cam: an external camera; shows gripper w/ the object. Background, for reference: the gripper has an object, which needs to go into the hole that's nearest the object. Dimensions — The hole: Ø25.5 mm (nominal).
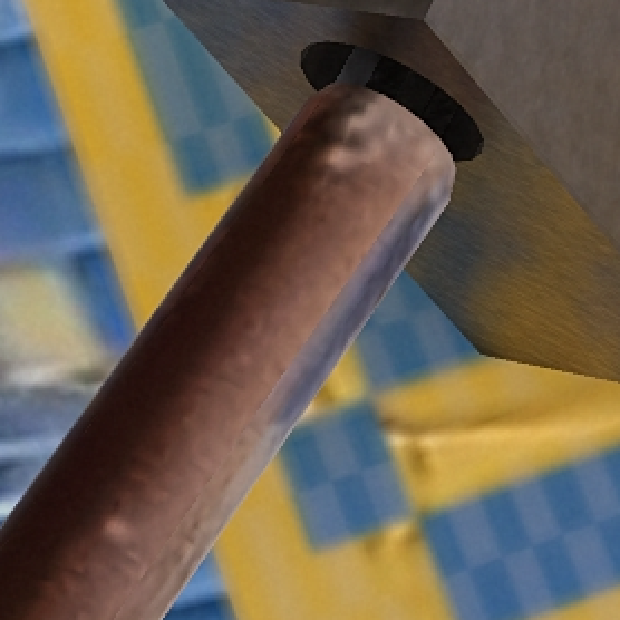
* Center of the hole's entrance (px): [391, 102]
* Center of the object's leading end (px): [388, 135]
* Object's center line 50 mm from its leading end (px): [168, 448]
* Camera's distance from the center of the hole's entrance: 54.2 cm
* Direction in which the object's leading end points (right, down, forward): [0.52, -0.73, 0.44]
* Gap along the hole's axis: 2 mm
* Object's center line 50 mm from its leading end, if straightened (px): [199, 473]
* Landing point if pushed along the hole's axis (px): [396, 120]
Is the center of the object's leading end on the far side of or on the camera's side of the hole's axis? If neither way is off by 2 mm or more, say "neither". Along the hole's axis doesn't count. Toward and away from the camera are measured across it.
Far side
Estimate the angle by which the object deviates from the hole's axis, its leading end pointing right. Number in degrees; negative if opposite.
5.5
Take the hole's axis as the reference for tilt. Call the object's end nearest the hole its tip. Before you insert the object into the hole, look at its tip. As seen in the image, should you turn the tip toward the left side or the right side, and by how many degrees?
The left side, 5.5 degrees
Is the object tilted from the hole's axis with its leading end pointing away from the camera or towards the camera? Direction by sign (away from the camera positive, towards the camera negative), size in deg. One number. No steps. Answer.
2.4
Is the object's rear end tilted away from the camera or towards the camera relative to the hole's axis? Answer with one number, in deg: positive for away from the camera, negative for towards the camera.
-2.4
